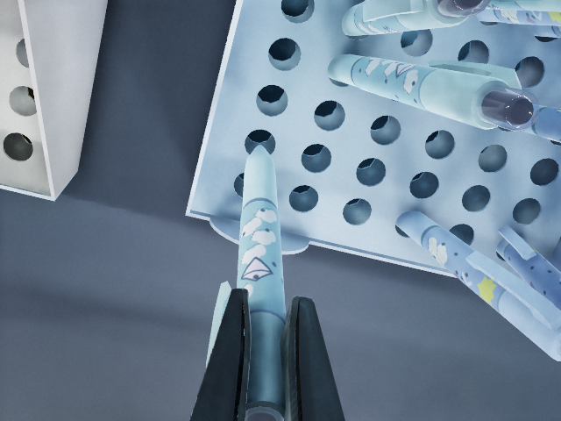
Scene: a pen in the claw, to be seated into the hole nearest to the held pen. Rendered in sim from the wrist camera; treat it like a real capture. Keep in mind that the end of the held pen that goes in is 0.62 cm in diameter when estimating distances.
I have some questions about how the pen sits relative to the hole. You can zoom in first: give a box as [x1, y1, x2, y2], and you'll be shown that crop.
[200, 100, 300, 200]
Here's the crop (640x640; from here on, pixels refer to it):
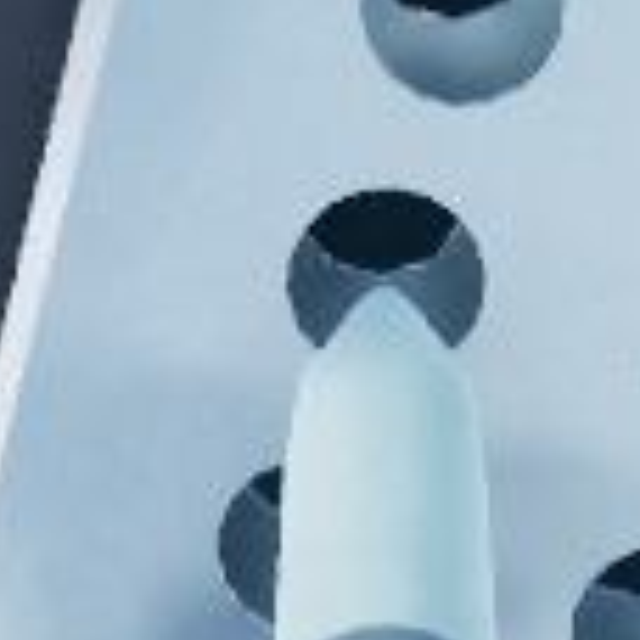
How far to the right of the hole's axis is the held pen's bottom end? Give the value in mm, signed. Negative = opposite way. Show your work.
Leading end at (384, 305), hole at (386, 284)
Gap along the axis ≈ 11.1 mm
Pushed straight in, it lands at (384, 251)
Its miss has a component of 1.7 px to the left
Scale that way ≈ 17.11 px/mm
Offset = 1.7 / 17.11 = 0.1 mm
Answer: -0.1
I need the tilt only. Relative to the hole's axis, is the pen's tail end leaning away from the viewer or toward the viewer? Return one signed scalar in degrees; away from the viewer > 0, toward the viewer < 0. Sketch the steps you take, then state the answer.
Leading end at (384, 305)
30 mm back along its center line: (384, 536)
If it were straight, that would be at (384, 481)
The difference has a component of 55.5 px away from the viewer
At about 19.22 px/mm, that's 55.5 / 19.22 = 2.9 mm
Its tail end leans asin(2.9 / 30) = 6° that way, so its leading end points toward the viewer
Answer: 6
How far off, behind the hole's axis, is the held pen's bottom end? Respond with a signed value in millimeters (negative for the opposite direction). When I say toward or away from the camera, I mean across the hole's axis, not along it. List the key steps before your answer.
Leading end at (384, 305), hole at (386, 284)
Gap along the axis ≈ 11.1 mm
Pushed straight in, it lands at (384, 251)
Its miss has a component of 33.2 px toward the viewer
Scale that way ≈ 16.53 px/mm
Offset = 33.2 / 16.53 = 2.0 mm
Answer: -2.0
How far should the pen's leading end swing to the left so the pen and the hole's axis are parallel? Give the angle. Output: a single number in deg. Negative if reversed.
0
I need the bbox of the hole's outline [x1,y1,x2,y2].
[286, 187, 486, 378]
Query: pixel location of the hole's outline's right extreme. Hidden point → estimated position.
(486, 284)
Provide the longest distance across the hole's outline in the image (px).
201 px
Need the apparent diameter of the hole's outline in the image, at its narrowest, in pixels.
191 px
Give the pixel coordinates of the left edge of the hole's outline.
(285, 283)
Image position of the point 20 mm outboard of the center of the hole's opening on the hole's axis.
(386, 388)
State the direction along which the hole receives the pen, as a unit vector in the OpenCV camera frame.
[-0.03, -0.38, 0.92]
